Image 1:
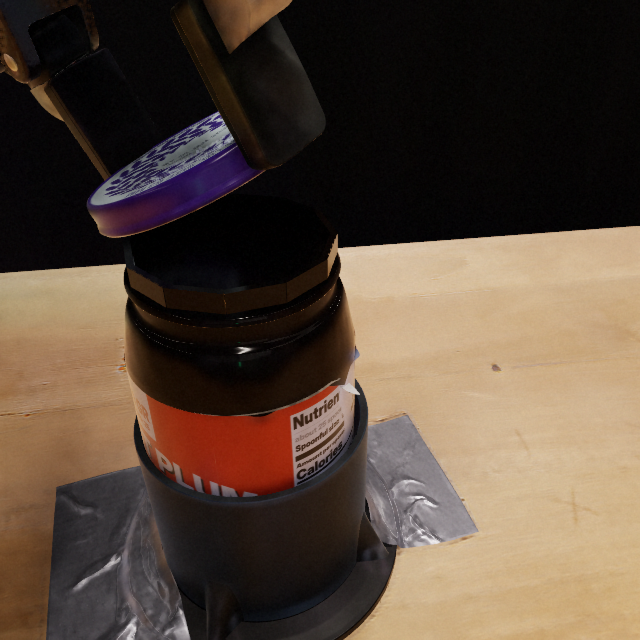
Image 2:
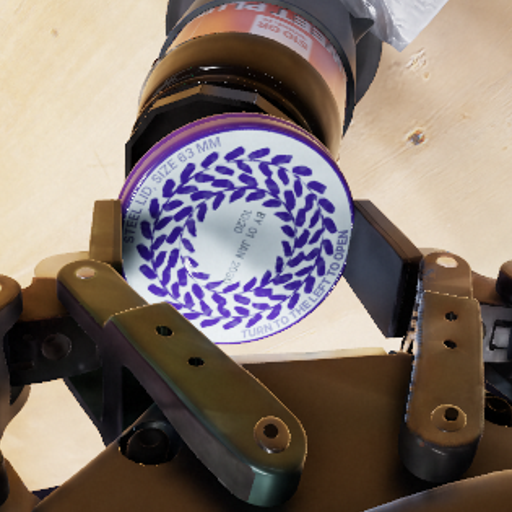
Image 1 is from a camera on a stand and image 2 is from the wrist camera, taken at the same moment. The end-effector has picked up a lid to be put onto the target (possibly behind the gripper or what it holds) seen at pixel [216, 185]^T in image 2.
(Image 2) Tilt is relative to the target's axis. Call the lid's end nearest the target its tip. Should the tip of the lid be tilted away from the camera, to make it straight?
No

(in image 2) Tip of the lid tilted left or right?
Left

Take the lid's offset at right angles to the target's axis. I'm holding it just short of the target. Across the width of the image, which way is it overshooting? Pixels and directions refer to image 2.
To the right.

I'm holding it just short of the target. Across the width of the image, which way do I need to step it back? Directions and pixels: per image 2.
To the left.

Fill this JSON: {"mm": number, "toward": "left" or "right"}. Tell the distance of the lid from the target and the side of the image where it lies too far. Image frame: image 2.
{"mm": 9.2, "toward": "right"}
